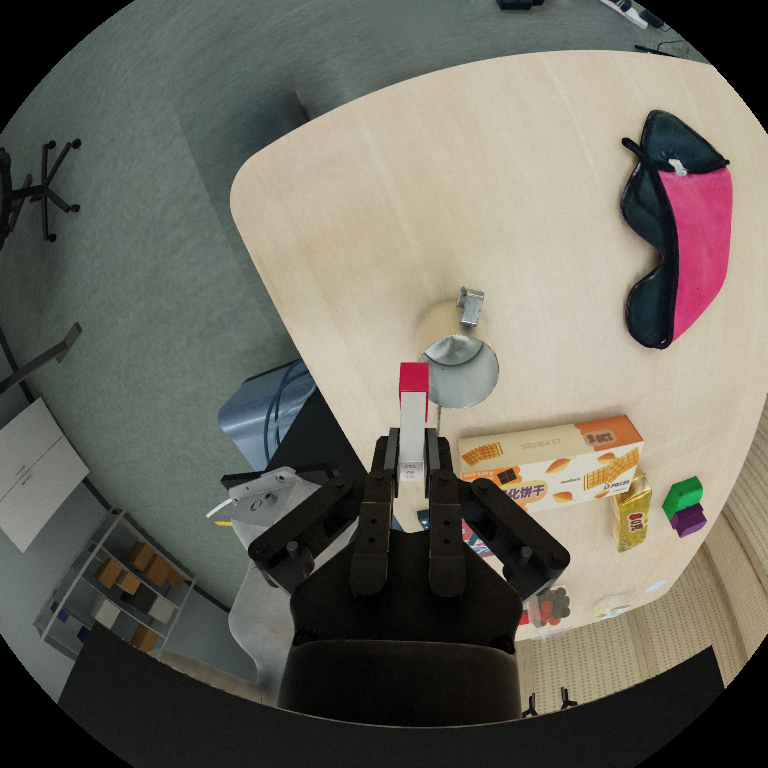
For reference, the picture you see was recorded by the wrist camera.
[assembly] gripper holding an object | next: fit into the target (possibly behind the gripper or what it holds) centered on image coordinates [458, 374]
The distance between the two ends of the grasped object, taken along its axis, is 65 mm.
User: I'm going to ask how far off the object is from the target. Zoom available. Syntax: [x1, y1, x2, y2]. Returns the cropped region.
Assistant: [230, 240, 530, 540]
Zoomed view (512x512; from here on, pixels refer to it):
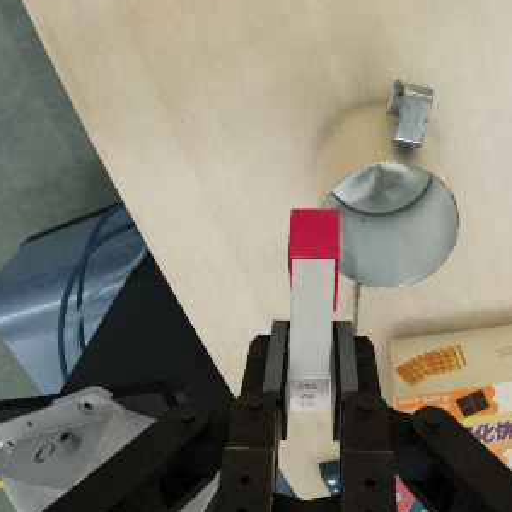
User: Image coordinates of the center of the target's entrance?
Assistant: (389, 229)
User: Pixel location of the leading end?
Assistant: (315, 239)
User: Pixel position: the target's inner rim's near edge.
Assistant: (388, 163)
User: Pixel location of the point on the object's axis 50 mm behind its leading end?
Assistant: (311, 356)
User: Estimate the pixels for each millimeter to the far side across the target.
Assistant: 2.1
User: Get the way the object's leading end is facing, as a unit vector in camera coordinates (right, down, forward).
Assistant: [0.08, -0.81, 0.58]
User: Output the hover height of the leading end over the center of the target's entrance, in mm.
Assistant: 21.2 mm
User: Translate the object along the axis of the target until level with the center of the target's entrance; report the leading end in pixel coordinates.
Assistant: (317, 215)
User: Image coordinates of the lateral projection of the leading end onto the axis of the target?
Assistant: (393, 254)
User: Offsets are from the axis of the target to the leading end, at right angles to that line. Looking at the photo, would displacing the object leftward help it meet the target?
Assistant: No
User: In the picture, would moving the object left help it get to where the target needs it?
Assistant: No
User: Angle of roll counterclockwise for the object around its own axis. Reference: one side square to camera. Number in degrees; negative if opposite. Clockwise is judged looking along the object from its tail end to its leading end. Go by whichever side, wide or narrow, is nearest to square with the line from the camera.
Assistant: 2
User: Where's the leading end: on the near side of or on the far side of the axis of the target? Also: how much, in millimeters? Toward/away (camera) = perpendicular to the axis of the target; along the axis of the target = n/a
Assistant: Near side, 8.0 mm
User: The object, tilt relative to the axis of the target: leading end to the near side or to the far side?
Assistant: Near side
